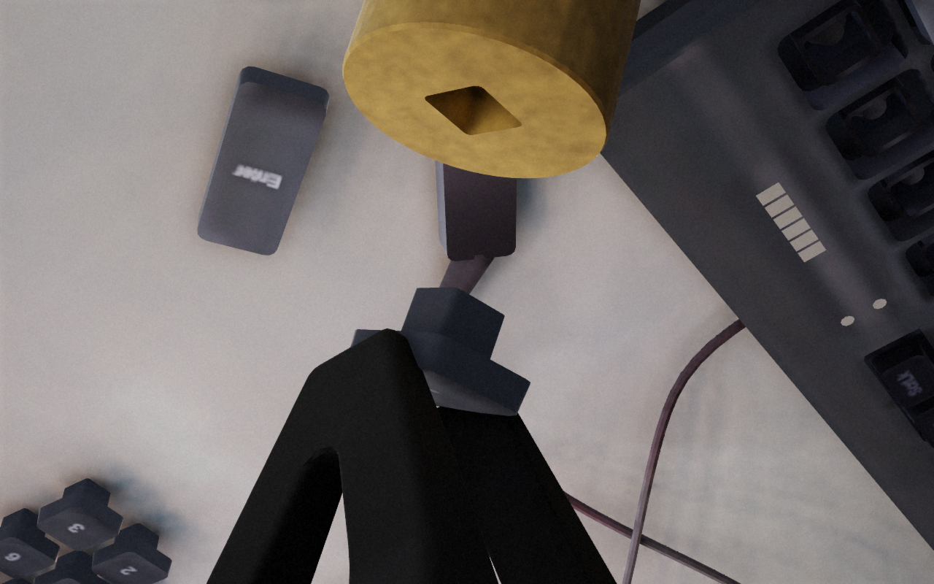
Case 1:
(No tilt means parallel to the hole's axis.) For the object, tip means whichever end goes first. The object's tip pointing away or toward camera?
toward
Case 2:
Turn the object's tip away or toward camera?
away
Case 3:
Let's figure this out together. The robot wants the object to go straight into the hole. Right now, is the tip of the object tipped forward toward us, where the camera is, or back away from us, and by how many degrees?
Forward toward us, 4 degrees.
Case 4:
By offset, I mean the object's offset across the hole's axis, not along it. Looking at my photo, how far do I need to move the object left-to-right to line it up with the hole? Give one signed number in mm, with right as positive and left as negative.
-4.9 mm
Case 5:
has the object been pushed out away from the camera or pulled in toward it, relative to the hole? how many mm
pushed out away from the camera, 3.2 mm
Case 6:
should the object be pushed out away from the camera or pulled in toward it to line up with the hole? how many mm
pulled in toward the camera, 3.2 mm
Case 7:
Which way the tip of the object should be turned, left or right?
It should be turned to the left.
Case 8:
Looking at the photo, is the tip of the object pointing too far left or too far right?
It's pointing too far right.
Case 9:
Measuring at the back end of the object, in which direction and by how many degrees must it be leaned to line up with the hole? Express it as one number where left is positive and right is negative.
-4°
